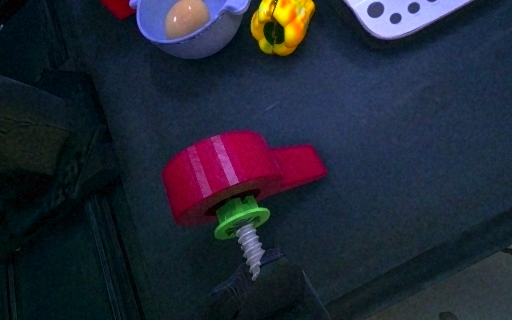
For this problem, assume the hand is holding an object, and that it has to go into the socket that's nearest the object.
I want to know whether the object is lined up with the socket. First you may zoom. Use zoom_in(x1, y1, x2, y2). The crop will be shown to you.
zoom_in(160, 150, 310, 300)
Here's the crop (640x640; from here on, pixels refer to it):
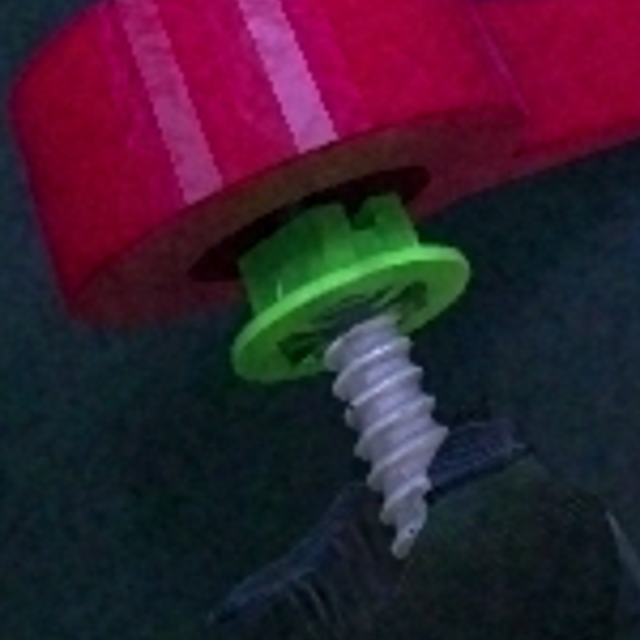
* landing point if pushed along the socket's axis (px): (317, 222)
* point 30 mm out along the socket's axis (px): (396, 430)
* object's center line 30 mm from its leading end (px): (405, 448)
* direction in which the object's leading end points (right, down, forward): [-0.39, -0.77, 0.50]
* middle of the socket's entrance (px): (314, 226)
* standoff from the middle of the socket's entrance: 2.9 mm
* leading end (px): (324, 241)
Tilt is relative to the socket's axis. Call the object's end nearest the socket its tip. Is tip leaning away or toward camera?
away
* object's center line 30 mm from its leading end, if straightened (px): (409, 450)
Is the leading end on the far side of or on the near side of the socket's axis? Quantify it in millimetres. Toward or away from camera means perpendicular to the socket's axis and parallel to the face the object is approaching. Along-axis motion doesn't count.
Can't tell exactly from this view: somewhere between 10.0 mm to the near side and 2.0 mm to the far side. A closer look or another angle would help.
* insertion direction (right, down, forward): [-0.40, -0.85, 0.34]
